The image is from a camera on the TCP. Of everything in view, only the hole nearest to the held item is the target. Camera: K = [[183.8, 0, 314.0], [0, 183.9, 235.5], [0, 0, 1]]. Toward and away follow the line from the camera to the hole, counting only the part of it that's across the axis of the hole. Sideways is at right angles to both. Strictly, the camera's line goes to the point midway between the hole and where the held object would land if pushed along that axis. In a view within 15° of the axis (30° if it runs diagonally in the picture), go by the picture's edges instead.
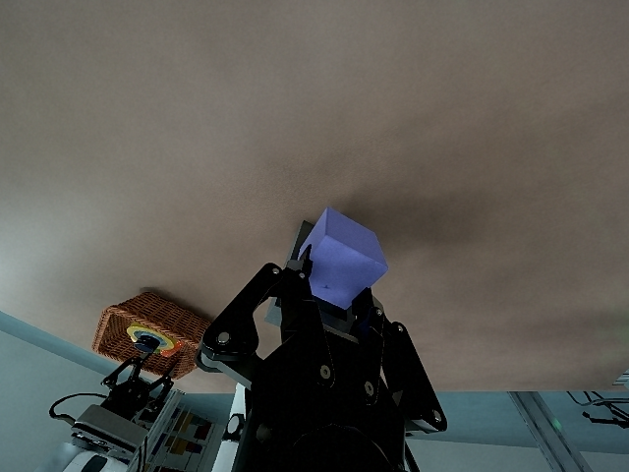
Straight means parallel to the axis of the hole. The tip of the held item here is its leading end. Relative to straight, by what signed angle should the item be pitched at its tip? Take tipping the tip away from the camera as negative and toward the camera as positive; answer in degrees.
-4°

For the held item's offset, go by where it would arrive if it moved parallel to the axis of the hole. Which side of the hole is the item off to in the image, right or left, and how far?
Left, 8 mm
